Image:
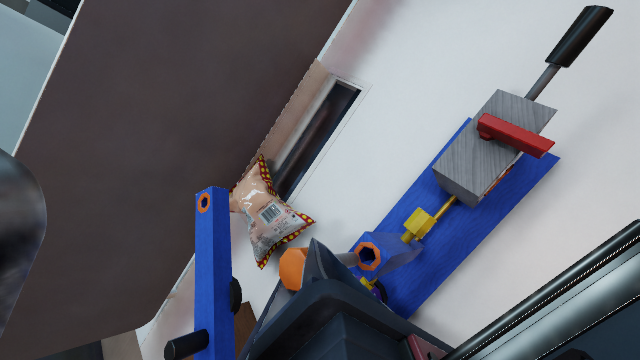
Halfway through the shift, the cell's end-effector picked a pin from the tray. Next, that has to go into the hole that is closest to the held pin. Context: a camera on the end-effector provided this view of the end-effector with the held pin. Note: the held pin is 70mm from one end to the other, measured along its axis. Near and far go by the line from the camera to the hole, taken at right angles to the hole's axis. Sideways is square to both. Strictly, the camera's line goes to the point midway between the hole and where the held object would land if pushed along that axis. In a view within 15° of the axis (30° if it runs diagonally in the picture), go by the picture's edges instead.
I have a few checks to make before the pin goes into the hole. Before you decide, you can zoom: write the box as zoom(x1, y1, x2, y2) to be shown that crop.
zoom(300, 210, 400, 310)
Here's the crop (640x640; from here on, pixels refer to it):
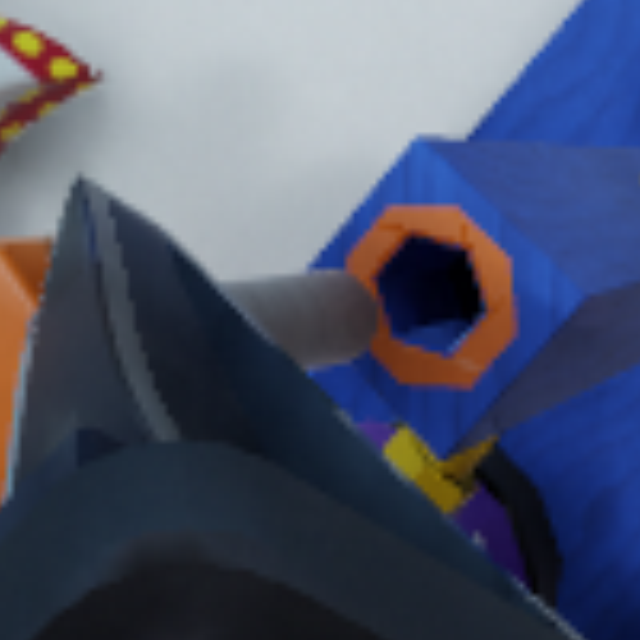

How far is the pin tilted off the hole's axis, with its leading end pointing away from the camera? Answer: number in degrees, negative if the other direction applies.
-4

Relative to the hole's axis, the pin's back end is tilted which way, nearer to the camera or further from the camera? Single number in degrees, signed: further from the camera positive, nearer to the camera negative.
4

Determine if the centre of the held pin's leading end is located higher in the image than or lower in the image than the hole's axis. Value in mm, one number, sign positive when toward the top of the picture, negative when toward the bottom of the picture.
-0.3

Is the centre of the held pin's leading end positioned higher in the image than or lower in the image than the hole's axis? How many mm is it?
lower, 0.3 mm

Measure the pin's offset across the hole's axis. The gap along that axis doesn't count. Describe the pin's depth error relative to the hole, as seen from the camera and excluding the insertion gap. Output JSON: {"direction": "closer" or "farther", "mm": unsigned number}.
{"direction": "farther", "mm": 7.0}
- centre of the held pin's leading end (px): [355, 312]
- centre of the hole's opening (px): [428, 294]
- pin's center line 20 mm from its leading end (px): [270, 326]
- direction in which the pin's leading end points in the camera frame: [0.57, 0.20, 0.79]
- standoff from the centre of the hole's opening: 6.0 mm
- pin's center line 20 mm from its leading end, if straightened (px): [282, 327]
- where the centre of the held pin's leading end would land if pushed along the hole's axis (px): [374, 308]
